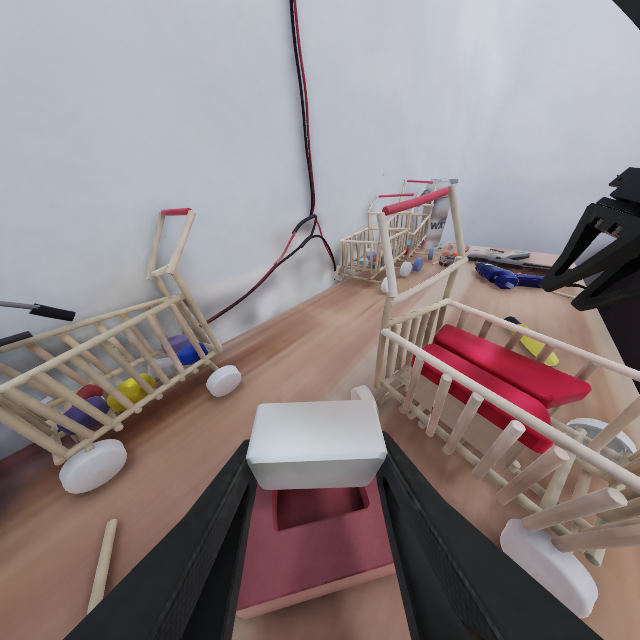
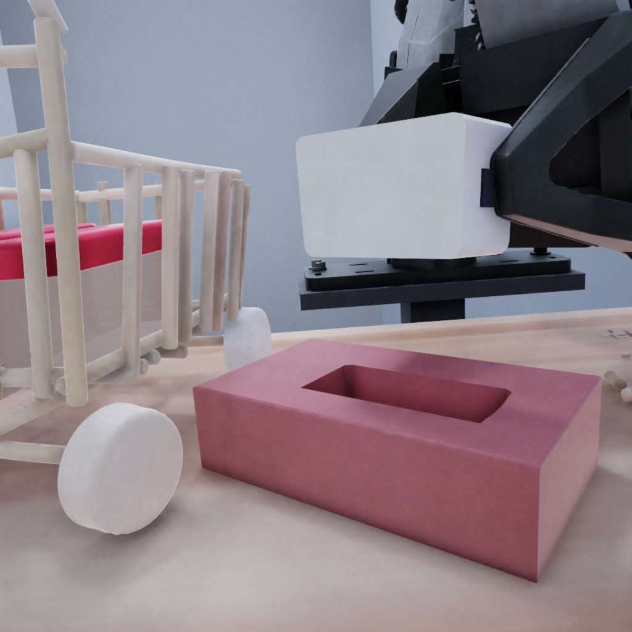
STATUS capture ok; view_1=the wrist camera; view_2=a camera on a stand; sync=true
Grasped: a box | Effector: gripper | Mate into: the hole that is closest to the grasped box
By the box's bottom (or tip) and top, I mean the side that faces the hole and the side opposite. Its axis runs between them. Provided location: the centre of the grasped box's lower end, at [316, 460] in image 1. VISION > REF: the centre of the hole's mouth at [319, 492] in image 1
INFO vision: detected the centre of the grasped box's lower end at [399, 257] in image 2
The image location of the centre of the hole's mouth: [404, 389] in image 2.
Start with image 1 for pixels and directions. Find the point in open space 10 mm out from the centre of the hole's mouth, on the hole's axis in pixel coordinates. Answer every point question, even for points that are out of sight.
[318, 484]
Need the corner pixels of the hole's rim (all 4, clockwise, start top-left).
[272, 478], [356, 459], [371, 506], [271, 532]
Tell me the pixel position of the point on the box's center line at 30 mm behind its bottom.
[314, 429]
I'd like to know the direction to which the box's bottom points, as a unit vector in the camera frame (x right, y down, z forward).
[0.03, 0.81, 0.59]
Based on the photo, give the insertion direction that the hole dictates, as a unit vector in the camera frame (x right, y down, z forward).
[0.03, 0.85, 0.52]
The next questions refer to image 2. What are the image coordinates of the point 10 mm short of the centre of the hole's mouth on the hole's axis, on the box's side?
[403, 353]
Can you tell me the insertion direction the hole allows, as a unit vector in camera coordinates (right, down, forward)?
[0.06, 0.97, 0.22]
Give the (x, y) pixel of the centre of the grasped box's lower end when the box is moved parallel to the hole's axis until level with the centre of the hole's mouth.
[403, 388]
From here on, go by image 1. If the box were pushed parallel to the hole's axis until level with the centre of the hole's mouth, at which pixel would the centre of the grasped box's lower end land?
[319, 492]
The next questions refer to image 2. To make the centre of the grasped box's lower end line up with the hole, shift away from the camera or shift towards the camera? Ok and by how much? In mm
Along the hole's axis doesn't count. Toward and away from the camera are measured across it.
Towards, 0.2 mm
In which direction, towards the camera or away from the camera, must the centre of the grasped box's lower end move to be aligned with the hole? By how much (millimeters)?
Towards, 0.2 mm
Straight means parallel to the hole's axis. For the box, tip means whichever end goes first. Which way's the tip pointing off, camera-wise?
Toward the camera.
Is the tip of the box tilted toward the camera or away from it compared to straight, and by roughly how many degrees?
Toward the camera, 4°
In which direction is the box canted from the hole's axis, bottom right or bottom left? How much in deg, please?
Left, 3 degrees
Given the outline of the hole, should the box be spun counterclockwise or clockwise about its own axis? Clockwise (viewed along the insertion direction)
Counterclockwise
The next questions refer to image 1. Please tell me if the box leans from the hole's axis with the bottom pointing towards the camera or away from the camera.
Away
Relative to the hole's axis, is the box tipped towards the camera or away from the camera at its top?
Towards
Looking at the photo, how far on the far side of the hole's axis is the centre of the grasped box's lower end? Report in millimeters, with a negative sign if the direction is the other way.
-0.1
